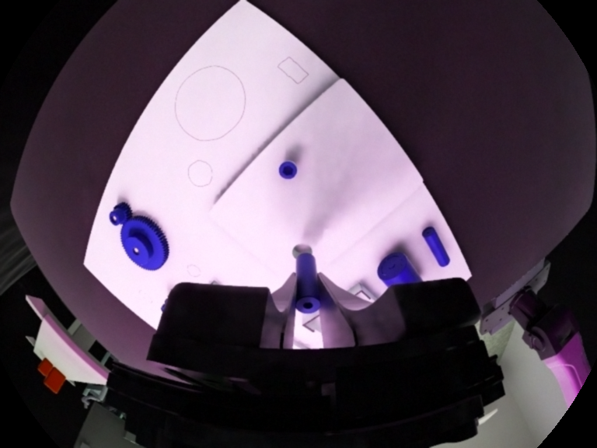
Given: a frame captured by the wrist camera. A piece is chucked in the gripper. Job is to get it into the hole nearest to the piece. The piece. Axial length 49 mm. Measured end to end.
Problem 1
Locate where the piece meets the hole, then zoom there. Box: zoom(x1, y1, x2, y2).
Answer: zoom(260, 210, 360, 310)
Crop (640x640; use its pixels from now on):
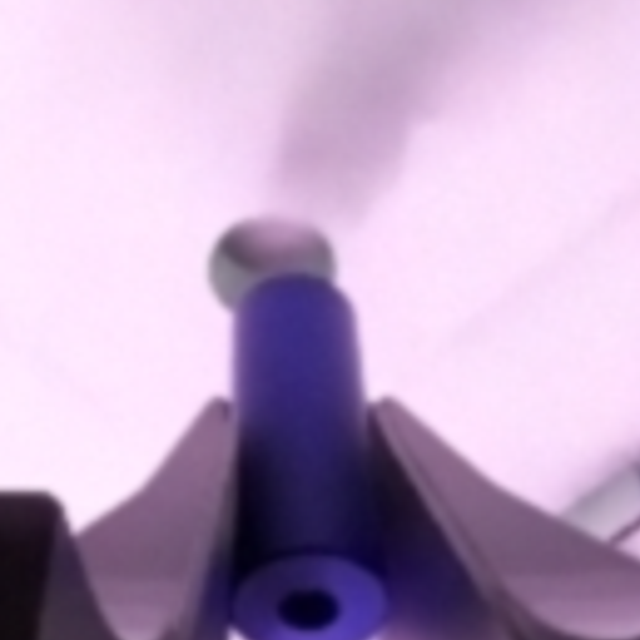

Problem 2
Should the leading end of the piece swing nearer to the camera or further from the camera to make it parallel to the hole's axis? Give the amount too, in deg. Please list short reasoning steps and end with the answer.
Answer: If it were straight, the piece would be seen about 33° from end-on
It's seen about 34° from end-on
Its back end leans 34 - 33 = 1° further from the camera, so its leading end points nearer to the camera
=> further, 1°

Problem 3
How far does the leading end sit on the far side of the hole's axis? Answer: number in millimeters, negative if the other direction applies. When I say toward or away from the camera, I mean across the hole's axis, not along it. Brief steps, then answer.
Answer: Leading end at (294, 325), hole at (272, 270)
Gap along the axis ≈ 18.1 mm
Pushed straight in, it lands at (291, 251)
Its miss has a component of 18.8 px nearer to the camera
Scale that way ≈ 6.42 px/mm
Offset = 18.8 / 6.42 = 2.9 mm
=> -2.9

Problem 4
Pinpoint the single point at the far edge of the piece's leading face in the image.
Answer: (295, 377)

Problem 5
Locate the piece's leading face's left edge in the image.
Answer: (230, 328)

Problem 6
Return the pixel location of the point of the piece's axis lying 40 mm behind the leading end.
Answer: (305, 546)

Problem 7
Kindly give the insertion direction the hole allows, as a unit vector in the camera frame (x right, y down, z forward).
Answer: [0.00, -0.40, 0.91]

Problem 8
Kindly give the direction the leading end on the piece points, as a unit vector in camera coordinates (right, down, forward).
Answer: [0.00, -0.41, 0.91]

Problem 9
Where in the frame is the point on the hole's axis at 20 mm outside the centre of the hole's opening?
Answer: (274, 354)

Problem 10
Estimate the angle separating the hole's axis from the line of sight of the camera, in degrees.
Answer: 31°

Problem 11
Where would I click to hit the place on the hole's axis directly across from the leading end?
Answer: (274, 346)
